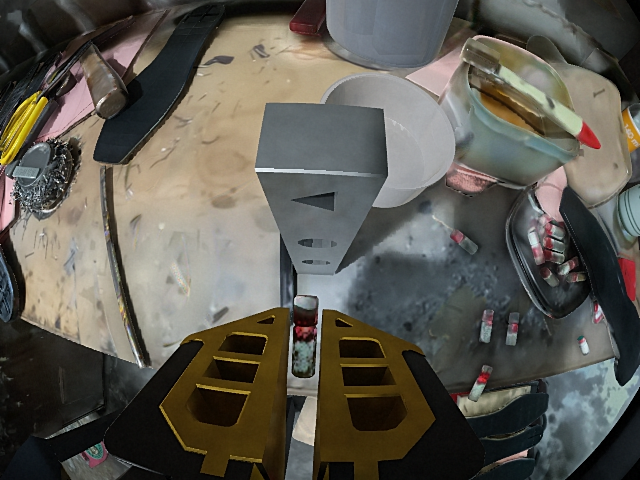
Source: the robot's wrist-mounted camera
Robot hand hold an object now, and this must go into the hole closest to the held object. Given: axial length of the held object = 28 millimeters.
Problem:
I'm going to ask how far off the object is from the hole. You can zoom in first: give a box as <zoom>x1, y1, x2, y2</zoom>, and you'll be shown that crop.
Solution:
<zoom>200, 210, 410, 420</zoom>
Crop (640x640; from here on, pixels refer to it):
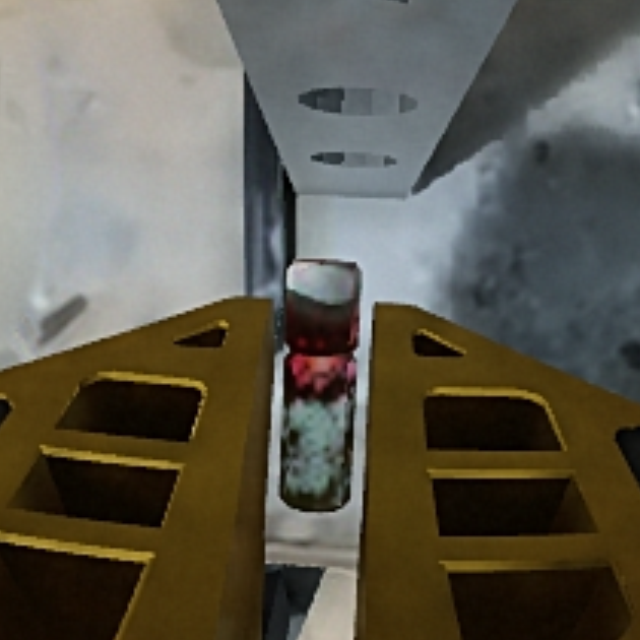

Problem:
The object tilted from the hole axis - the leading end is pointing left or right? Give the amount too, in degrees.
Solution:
0°

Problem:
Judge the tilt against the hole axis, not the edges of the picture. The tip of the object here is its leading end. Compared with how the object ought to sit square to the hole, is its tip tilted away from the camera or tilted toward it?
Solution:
Toward it

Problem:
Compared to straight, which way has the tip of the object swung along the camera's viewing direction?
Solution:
Toward the camera

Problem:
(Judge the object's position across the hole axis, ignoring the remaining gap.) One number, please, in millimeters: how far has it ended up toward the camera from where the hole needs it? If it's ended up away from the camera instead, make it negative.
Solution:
+2.4 mm

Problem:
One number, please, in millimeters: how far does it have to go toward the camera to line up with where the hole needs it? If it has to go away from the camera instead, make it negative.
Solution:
-2.4 mm
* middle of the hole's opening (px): [357, 102]
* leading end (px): [325, 261]
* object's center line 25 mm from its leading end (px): [315, 476]
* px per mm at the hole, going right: 8.5
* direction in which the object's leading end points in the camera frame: [0.05, -0.99, 0.12]
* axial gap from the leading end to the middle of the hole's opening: 18.8 mm
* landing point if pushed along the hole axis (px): [334, 96]
